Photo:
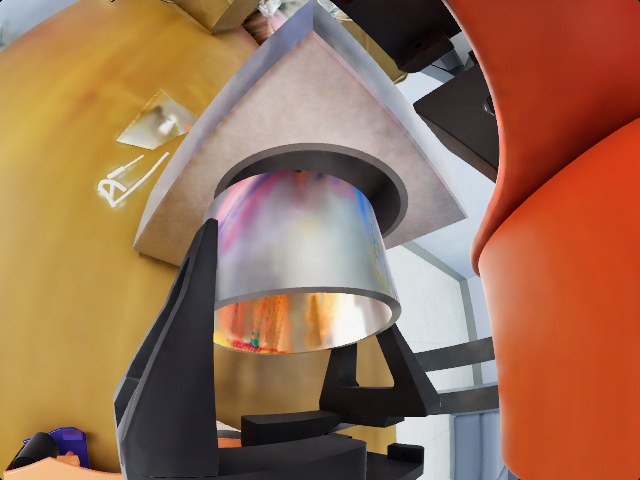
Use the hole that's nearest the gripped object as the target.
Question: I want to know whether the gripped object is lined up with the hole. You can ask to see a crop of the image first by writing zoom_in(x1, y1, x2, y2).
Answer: zoom_in(70, 60, 430, 420)
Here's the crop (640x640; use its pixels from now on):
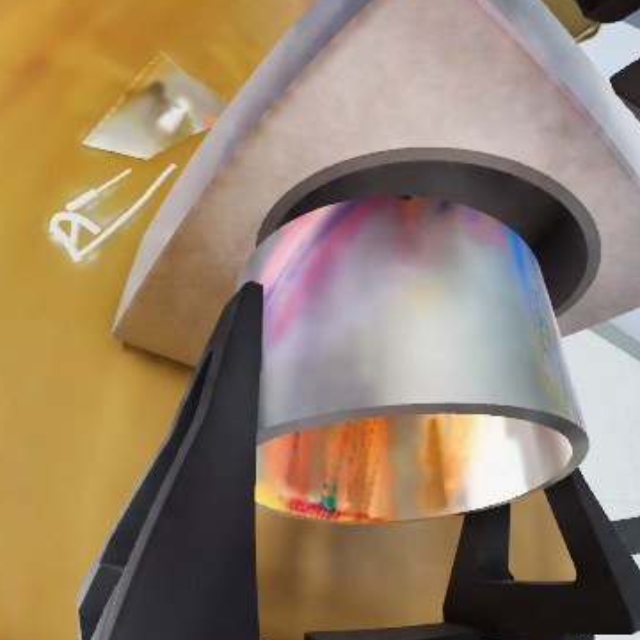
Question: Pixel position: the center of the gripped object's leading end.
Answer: [390, 315]
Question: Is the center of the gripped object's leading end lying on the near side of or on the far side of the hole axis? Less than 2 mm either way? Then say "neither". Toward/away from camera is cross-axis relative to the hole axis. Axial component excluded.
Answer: Far side
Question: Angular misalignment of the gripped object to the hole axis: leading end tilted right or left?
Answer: Left
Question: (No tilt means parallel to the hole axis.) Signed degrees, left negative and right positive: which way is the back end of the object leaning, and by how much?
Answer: +5°
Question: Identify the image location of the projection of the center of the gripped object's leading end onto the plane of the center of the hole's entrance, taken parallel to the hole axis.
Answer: [391, 293]
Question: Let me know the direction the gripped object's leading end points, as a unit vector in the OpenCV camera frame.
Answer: [-0.12, -0.81, 0.57]
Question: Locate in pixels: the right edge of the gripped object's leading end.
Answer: [538, 307]
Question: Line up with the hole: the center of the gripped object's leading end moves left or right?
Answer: Right
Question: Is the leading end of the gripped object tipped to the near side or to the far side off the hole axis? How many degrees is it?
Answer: 7° to the far side
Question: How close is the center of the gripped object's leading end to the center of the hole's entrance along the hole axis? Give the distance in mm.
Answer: 7.2 mm
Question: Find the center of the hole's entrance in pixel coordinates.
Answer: [428, 278]
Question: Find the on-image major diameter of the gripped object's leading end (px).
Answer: 308
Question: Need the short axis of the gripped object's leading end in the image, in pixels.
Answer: 191
